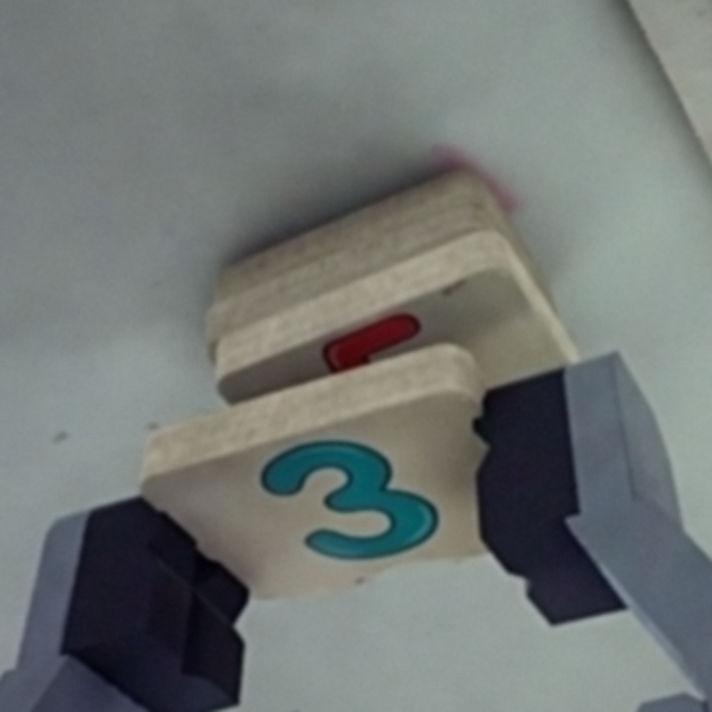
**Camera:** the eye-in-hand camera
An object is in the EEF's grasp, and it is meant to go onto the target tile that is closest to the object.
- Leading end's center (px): [355, 460]
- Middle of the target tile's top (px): [409, 395]
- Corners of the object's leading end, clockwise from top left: [136, 432], [460, 336], [558, 486], [267, 563]
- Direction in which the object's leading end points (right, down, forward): [-0.04, -0.64, 0.77]
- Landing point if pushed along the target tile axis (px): [349, 386]
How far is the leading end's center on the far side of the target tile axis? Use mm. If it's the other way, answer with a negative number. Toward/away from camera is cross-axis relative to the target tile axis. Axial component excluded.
-2.7
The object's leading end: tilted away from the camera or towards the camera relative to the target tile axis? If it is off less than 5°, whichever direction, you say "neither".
neither
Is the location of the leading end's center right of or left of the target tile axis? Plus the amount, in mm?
Left, 6.5 mm
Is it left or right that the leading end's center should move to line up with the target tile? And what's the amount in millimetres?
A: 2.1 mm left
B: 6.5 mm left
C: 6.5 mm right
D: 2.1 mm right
C
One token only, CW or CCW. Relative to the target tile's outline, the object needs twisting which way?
CCW
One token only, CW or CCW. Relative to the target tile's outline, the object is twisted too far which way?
CW
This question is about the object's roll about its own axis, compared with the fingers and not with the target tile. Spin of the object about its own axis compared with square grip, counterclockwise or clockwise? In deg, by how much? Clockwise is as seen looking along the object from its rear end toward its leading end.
Clockwise, 1°
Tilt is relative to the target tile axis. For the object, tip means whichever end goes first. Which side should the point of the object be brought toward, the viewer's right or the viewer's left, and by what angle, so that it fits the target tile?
The viewer's left, 5°
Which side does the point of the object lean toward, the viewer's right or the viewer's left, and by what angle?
The viewer's right, 5°
